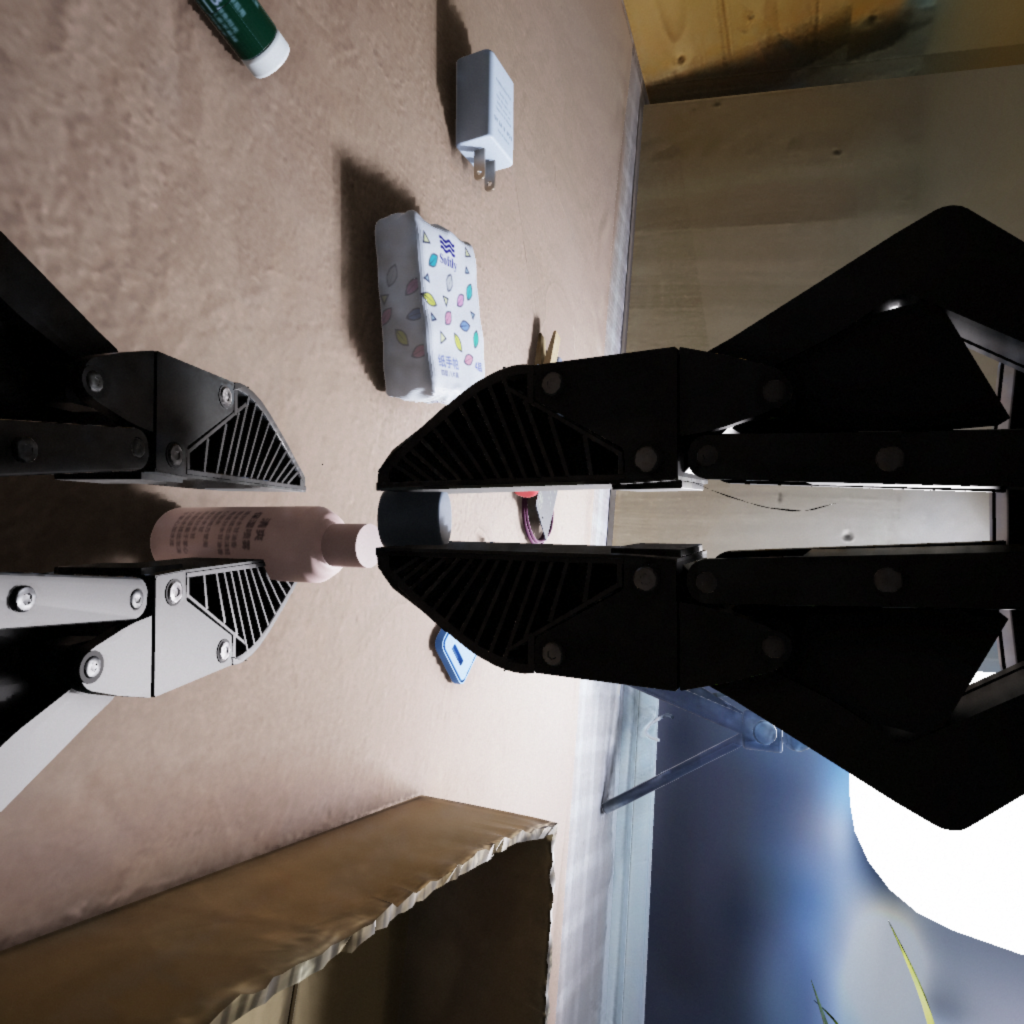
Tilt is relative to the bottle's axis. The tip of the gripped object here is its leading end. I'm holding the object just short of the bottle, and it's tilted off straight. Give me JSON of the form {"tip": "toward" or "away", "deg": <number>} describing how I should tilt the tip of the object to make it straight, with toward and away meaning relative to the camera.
{"tip": "away", "deg": 17}
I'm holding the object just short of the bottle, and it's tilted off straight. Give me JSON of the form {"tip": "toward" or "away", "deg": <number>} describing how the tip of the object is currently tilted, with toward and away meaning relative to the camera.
{"tip": "toward", "deg": 17}
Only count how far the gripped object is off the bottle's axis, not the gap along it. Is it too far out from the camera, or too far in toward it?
Too far in toward the camera, 5 mm.
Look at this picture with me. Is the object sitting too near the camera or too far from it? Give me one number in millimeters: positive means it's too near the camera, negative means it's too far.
+5 mm
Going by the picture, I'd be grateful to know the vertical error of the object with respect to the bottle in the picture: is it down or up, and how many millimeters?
Up, 7 mm
